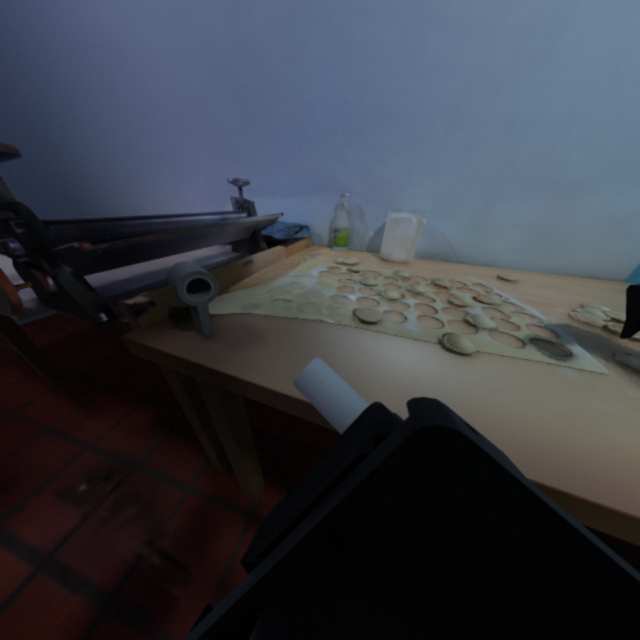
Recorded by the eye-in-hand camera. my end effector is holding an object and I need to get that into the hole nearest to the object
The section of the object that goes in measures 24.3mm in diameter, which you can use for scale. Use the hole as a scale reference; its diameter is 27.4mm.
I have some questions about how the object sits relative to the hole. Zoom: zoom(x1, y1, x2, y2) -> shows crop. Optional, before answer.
zoom(160, 220, 400, 460)
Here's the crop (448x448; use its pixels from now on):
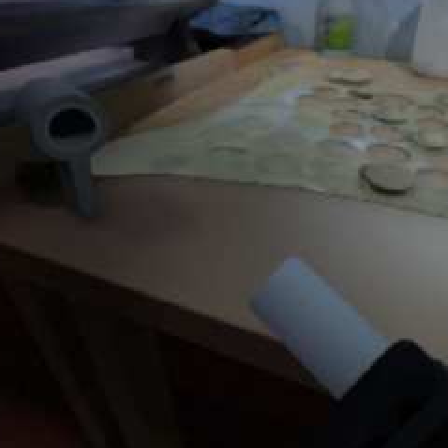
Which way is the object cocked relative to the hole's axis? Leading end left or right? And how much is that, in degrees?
left, 6°
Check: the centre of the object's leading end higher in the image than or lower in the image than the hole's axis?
higher
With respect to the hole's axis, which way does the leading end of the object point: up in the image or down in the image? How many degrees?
up, 21°
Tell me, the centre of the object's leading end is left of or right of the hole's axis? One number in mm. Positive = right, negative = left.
6.9
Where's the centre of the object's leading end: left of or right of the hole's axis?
right
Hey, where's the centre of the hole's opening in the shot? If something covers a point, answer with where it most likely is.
[73, 128]
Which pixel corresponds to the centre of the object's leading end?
[273, 281]
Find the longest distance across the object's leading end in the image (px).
70 px
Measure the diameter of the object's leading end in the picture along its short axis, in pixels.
11 px
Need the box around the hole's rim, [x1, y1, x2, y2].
[48, 108, 96, 148]
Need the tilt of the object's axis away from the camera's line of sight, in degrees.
81°
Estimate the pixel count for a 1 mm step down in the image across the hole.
1.5
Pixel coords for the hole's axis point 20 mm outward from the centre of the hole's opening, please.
[84, 138]
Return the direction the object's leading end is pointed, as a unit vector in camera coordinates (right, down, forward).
[-0.73, -0.63, 0.27]
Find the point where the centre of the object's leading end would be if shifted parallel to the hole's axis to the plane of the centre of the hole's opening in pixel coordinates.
[83, 122]
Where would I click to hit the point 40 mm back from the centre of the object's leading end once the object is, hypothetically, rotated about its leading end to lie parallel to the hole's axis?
[363, 356]
